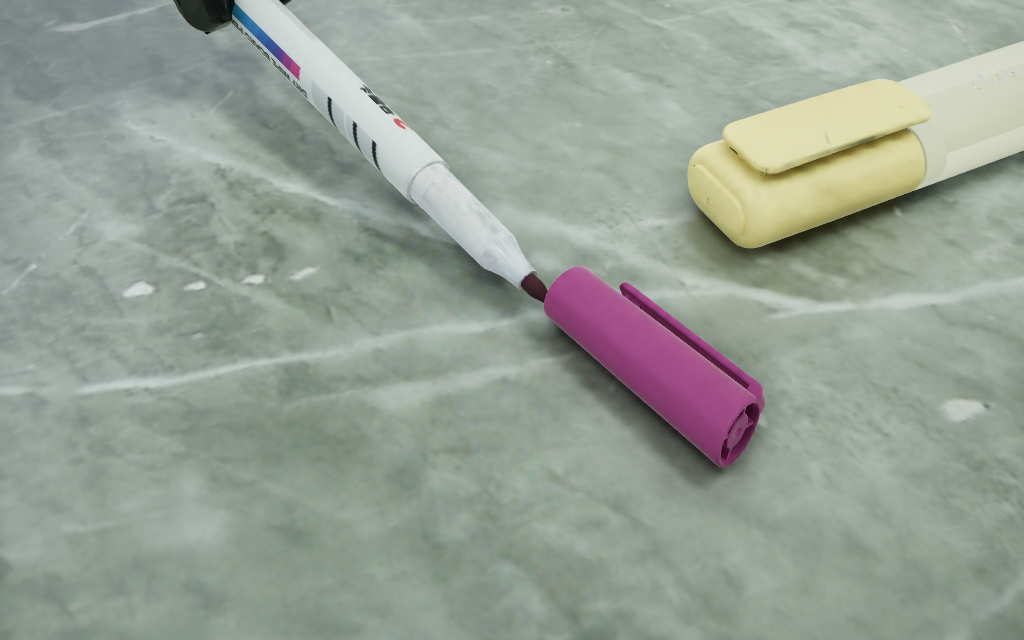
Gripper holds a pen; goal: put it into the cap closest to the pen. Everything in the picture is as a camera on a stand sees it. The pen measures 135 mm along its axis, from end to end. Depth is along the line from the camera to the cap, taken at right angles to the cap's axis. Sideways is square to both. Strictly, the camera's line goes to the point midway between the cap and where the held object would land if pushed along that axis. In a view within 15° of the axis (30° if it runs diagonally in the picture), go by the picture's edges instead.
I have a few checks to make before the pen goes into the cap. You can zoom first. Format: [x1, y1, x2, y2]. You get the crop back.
[440, 150, 630, 340]
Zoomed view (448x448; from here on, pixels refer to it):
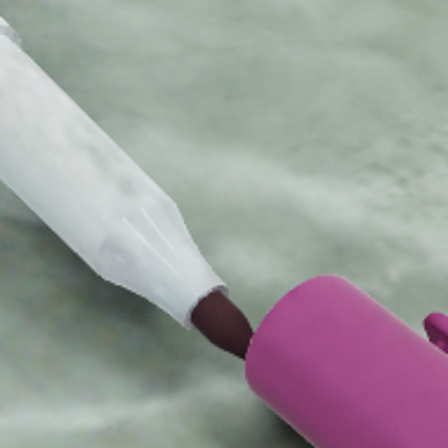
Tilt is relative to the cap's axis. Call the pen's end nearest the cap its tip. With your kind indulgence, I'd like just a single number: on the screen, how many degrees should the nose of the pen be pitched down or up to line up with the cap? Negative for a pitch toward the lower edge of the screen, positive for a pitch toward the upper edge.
+4.2°
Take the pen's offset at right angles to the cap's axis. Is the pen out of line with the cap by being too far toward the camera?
Yes
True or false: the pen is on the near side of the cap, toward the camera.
True
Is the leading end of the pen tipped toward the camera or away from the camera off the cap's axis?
Away
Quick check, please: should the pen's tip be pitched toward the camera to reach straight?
Yes
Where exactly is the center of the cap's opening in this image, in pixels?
(300, 336)
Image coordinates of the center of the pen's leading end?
(255, 355)
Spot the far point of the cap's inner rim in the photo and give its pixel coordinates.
(326, 358)
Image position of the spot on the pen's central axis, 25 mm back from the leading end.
(49, 152)
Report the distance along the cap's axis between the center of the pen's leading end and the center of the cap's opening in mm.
0.9 mm
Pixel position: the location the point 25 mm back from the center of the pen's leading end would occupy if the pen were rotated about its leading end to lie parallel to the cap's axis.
(52, 185)
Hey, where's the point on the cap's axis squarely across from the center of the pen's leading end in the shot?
(292, 329)
